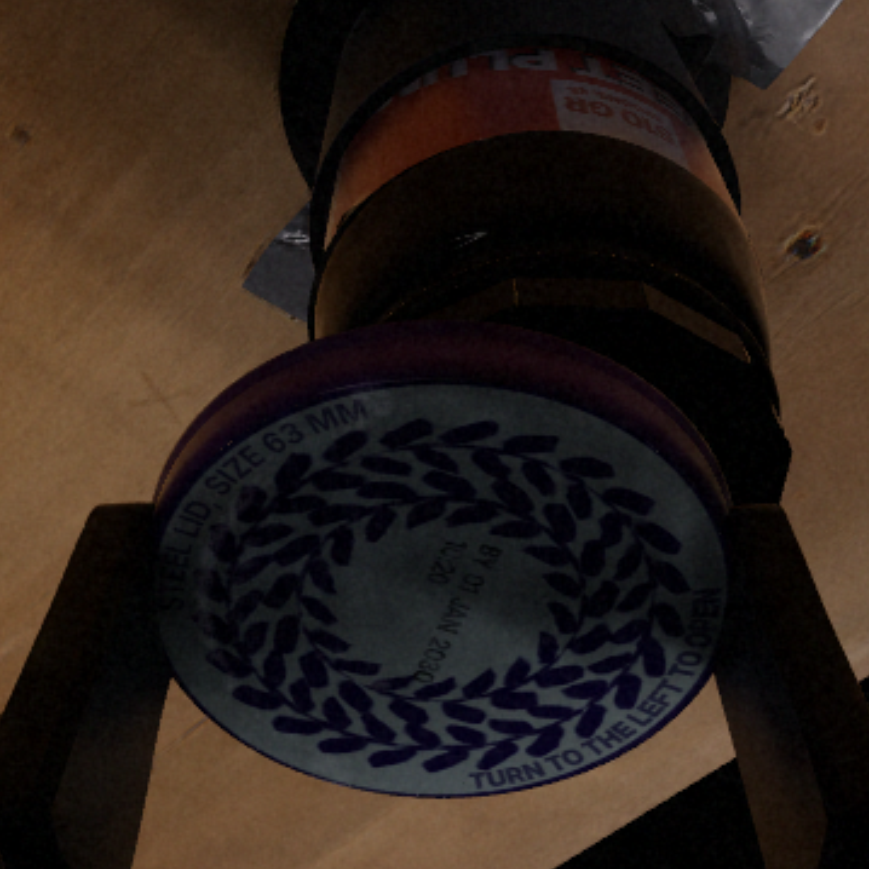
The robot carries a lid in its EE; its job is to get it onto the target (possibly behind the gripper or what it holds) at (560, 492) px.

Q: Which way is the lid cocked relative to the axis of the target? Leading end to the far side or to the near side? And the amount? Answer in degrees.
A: Far side, 0.8°
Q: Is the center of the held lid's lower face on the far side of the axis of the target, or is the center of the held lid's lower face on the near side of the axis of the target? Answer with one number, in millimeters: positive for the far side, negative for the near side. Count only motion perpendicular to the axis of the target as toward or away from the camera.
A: -4.6
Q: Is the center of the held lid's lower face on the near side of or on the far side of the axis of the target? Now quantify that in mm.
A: Near side, 4.6 mm
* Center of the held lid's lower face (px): (442, 557)
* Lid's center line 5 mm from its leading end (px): (442, 591)
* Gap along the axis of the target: 13.9 mm
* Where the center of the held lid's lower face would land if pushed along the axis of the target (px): (443, 473)
